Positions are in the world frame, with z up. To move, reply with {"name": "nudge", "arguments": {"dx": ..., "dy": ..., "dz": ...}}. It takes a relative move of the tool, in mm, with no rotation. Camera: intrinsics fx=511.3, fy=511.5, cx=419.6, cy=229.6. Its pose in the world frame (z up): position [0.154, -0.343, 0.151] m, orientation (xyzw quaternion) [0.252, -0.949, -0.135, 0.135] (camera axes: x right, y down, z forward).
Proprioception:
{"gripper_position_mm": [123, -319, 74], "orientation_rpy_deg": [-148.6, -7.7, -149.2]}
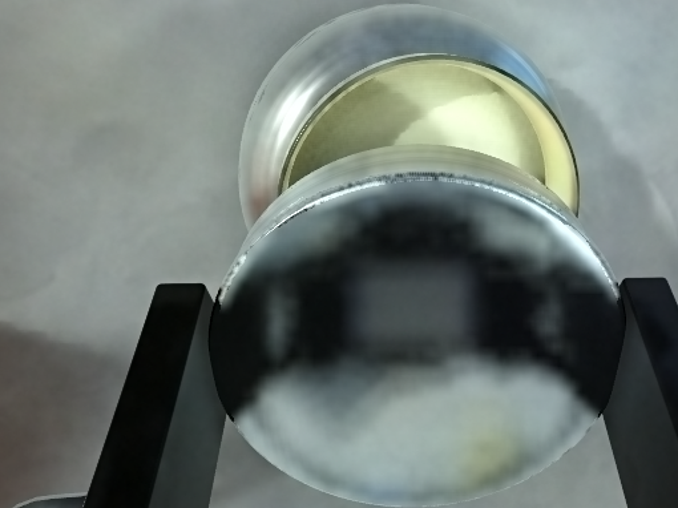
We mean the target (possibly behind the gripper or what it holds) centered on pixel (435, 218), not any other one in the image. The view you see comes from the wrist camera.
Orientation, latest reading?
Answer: [-148.6, -7.7, -149.2]

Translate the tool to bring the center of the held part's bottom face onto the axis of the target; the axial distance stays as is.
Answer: {"name": "nudge", "arguments": {"dx": 3, "dy": -15, "dz": 0}}
